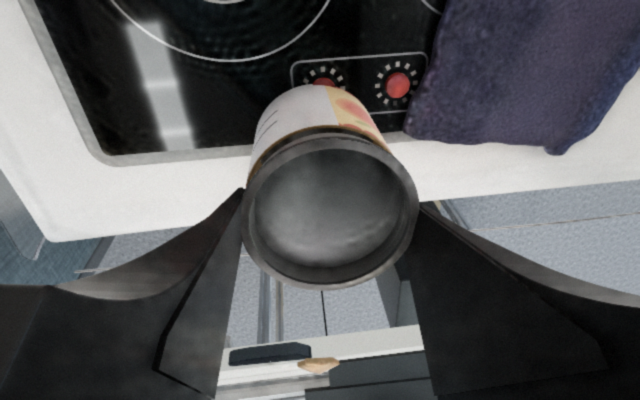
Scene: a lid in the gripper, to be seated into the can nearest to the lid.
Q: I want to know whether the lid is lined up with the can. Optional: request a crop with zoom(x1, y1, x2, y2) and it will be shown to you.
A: zoom(170, 20, 440, 290)
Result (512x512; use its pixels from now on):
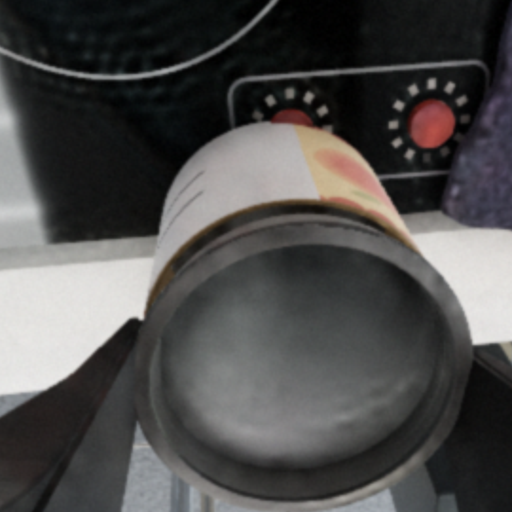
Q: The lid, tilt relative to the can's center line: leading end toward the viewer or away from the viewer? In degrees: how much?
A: 5° away
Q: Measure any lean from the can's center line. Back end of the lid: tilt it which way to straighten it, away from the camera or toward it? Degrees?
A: Away from the camera, 5°
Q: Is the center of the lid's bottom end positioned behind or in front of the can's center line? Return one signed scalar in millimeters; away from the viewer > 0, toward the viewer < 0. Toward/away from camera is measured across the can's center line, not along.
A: -0.9
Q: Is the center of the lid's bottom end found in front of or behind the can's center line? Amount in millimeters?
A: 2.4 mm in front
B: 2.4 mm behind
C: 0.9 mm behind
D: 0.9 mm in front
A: D
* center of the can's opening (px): (294,337)
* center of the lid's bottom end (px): (298,353)
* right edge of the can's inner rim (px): (436,310)
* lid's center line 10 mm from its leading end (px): (304,380)
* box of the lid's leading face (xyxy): [148, 212, 442, 467]
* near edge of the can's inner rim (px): (268,206)
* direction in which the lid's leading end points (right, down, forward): [-0.09, -0.50, 0.86]
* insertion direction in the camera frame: [-0.10, -0.57, 0.82]
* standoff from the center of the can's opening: 7.1 mm
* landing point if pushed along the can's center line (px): (294,334)
